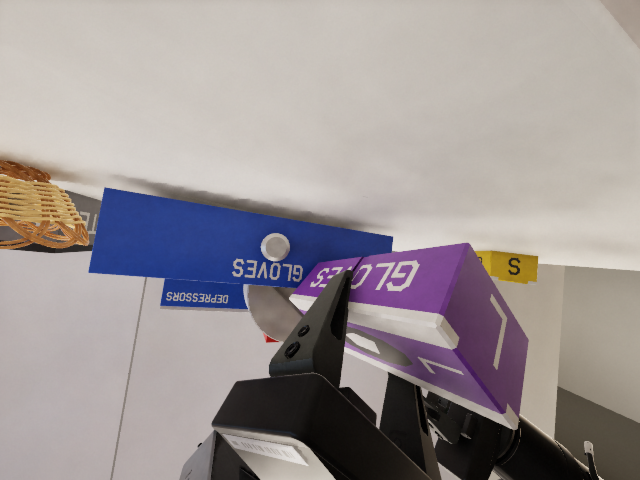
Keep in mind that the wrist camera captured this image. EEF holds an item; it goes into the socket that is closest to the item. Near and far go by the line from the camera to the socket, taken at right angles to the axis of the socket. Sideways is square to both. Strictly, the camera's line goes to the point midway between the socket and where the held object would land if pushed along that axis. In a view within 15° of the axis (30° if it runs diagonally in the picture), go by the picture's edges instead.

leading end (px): (327, 304)
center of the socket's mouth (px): (302, 289)
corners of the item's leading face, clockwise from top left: (318, 261), (360, 309), (336, 348), (287, 298)
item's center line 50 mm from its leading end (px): (364, 311)
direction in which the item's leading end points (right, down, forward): [-0.52, 0.16, 0.84]

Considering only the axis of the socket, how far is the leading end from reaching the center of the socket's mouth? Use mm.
Unclear from this far: probably 57 to 84 mm. A closer look would help.
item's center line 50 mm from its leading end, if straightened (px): (359, 324)
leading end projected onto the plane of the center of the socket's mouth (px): (303, 290)
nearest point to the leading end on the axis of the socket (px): (326, 304)

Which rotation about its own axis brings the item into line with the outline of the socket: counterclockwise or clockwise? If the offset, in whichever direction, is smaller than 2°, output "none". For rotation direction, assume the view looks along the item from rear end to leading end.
none

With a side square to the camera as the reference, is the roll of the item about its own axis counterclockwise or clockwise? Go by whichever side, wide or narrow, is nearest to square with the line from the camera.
clockwise

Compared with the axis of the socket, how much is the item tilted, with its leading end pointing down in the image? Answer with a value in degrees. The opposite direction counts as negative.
11
